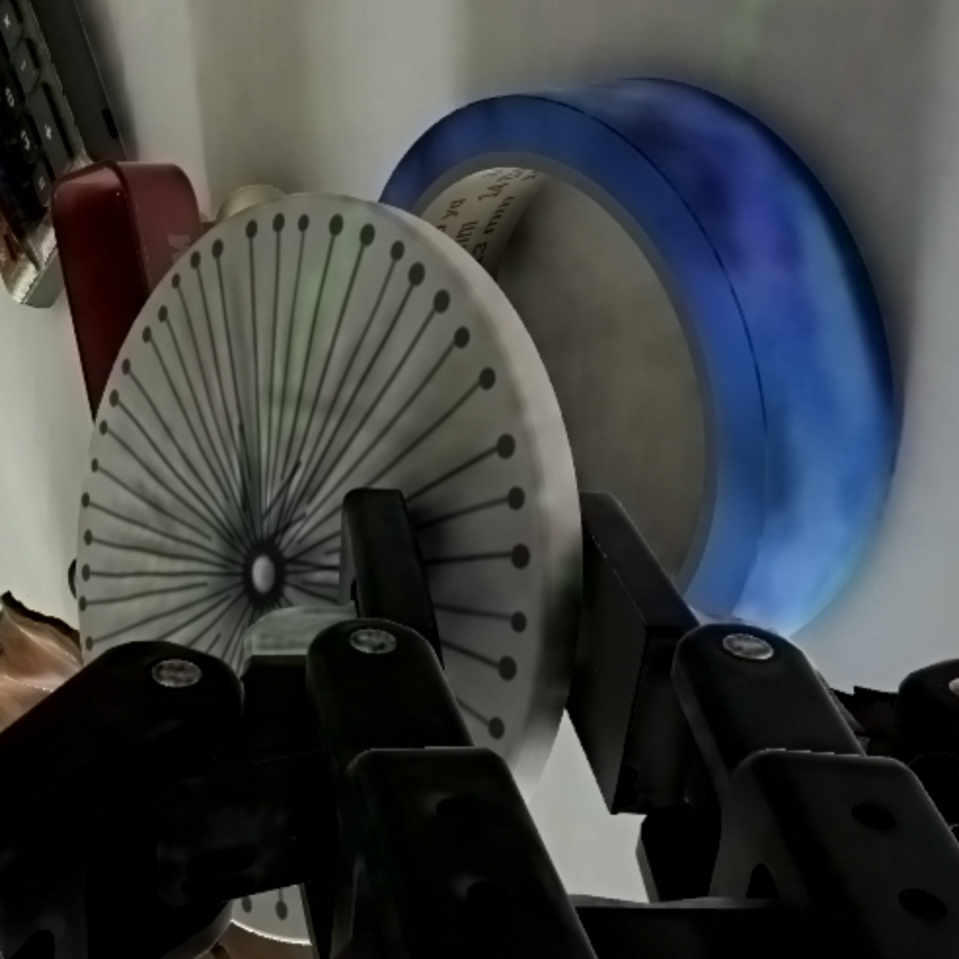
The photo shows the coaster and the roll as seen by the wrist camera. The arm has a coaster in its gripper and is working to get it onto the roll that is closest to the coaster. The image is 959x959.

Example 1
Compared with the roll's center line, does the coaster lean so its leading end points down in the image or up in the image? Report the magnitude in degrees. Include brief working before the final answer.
Leading end at [301, 565]
10 mm back along its center line: [245, 565]
If it were straight, that would be at [240, 584]
The difference has a component of 17.1 px up in the image
At about 7.14 px/mm, that's 17.1 / 7.14 = 2.4 mm
Its back end leans asin(2.4 / 10) = 14° that way, so its leading end points down in the image
=> down, 14°

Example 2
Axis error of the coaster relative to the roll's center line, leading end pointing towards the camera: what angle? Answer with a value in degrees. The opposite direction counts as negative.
-13

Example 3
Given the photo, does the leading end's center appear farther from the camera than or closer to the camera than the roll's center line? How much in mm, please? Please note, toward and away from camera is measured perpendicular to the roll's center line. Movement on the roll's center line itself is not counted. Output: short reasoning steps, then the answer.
Leading end at [301, 565], roll at [520, 410]
Gap along the axis ≈ 45.2 mm
Pushed straight on, it lands at [545, 490]
Its miss has a component of 2.0 px closer to the camera
Scale that way ≈ 3.95 px/mm
Offset = 2.0 / 3.95 = 0.5 mm
=> closer, 0.5 mm
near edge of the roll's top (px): [748, 333]
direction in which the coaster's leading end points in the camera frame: [0.80, 0.02, 0.60]
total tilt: 19°
